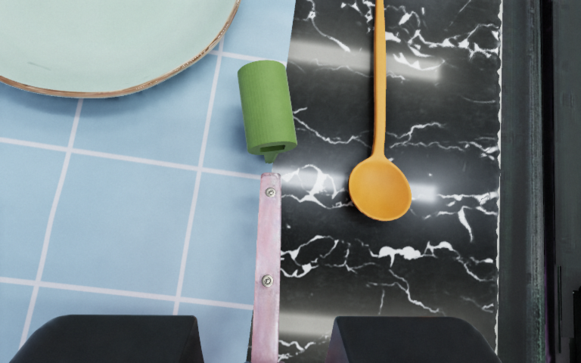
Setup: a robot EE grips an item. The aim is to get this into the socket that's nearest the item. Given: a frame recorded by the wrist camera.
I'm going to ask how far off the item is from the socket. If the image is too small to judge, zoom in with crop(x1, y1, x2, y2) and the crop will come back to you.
crop(220, 100, 340, 220)
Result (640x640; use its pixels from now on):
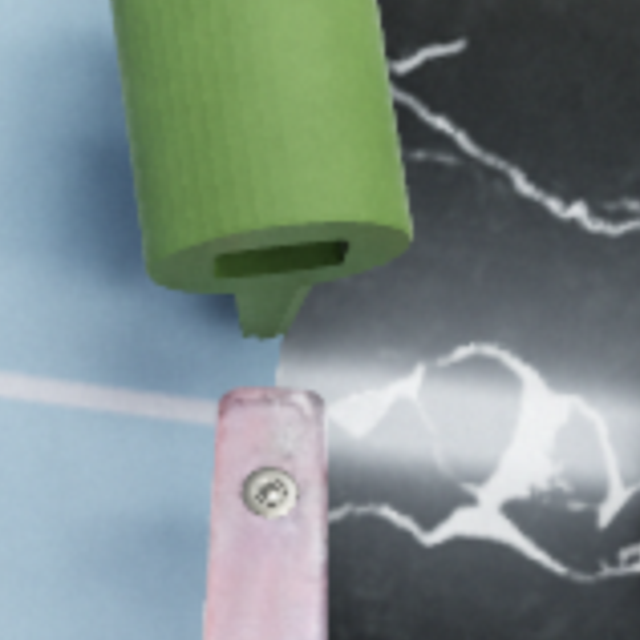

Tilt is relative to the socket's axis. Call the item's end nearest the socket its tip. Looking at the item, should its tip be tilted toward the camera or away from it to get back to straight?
toward

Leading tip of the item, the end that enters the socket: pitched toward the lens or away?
Away

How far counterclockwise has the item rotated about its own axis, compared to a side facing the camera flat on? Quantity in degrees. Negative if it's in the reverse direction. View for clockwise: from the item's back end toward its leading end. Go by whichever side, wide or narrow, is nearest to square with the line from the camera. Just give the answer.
0.2

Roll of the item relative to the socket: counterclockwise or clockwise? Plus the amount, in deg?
Counterclockwise, 0.7°

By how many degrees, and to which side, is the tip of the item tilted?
8.5° to the right

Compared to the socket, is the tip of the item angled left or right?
Right.

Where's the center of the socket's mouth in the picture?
[280, 259]

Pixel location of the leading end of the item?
[273, 403]

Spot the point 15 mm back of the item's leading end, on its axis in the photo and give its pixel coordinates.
[268, 535]

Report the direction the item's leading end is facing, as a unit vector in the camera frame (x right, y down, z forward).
[0.00, -0.88, 0.47]

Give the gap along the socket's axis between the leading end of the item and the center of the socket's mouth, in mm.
15.1 mm

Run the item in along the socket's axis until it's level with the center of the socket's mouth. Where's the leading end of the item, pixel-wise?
[253, 262]

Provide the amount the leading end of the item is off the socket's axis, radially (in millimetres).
2.9 mm
